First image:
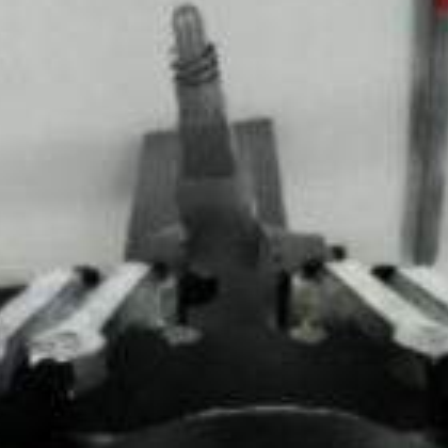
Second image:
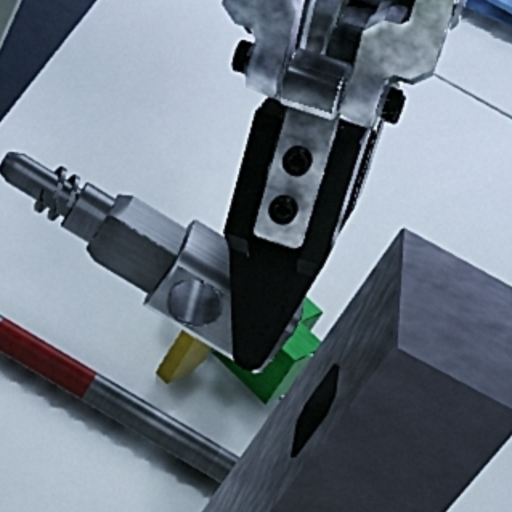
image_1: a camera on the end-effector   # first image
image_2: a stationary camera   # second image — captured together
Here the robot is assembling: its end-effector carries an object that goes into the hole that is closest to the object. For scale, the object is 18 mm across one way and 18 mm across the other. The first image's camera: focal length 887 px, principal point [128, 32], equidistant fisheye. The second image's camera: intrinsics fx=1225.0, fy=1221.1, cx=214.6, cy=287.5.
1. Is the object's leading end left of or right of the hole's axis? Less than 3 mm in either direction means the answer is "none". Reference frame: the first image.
right
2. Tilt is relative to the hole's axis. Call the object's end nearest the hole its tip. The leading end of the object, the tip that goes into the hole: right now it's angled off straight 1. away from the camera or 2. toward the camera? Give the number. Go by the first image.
1
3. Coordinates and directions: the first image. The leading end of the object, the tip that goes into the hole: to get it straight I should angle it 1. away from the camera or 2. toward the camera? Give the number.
2
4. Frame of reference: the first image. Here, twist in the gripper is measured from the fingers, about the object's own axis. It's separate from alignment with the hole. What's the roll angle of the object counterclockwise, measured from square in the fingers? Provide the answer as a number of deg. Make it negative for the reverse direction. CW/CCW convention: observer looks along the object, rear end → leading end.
-1
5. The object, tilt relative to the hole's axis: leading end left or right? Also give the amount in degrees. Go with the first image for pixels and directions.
1 deg right
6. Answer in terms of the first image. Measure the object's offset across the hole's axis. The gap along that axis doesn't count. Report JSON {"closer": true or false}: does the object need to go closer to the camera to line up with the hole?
{"closer": false}
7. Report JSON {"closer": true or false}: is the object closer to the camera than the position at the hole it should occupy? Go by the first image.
{"closer": true}
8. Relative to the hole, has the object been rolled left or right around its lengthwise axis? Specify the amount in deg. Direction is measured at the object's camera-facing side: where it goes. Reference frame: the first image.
1 deg left
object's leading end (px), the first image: [225, 254]
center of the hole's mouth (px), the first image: [182, 286]
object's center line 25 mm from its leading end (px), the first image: [212, 175]
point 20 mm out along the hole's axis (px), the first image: [171, 225]
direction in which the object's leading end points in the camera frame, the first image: [0.18, 0.91, 0.38]
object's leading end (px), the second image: [282, 331]
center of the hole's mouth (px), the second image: [315, 409]
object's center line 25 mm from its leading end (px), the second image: [184, 271]
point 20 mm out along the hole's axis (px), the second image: [231, 365]
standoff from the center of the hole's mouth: 12 mm
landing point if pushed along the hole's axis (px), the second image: [332, 358]
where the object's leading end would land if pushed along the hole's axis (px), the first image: [231, 292]
